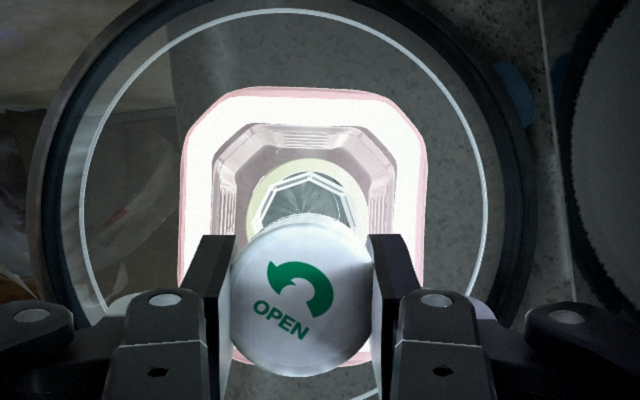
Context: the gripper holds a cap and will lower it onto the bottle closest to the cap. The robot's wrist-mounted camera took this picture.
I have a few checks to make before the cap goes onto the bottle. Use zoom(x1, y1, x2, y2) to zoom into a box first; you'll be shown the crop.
zoom(170, 70, 500, 400)
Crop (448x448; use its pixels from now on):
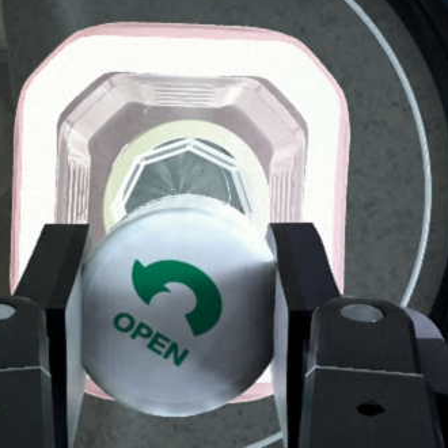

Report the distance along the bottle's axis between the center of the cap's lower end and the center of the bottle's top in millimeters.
Unclear when looking along the axis: probably 0 to 12 mm. A look from the side would help.

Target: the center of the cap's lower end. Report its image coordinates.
(183, 291)

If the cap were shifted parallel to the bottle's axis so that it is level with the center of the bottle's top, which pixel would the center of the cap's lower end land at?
(182, 288)

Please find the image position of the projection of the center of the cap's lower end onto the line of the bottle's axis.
(185, 213)

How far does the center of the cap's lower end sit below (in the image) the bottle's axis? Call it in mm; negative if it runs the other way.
13

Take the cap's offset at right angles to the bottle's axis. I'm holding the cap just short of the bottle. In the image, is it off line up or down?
down

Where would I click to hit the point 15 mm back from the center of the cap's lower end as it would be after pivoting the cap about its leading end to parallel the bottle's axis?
(184, 302)

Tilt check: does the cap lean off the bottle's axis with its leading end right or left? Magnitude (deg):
1° right

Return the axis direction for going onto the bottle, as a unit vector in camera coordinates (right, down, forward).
[-0.03, 0.01, 1.00]

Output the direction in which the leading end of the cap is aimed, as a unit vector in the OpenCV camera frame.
[-0.02, -0.03, 1.00]

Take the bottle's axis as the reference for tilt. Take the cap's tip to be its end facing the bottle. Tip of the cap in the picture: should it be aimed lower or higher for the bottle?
lower

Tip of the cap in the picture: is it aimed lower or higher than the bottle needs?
higher
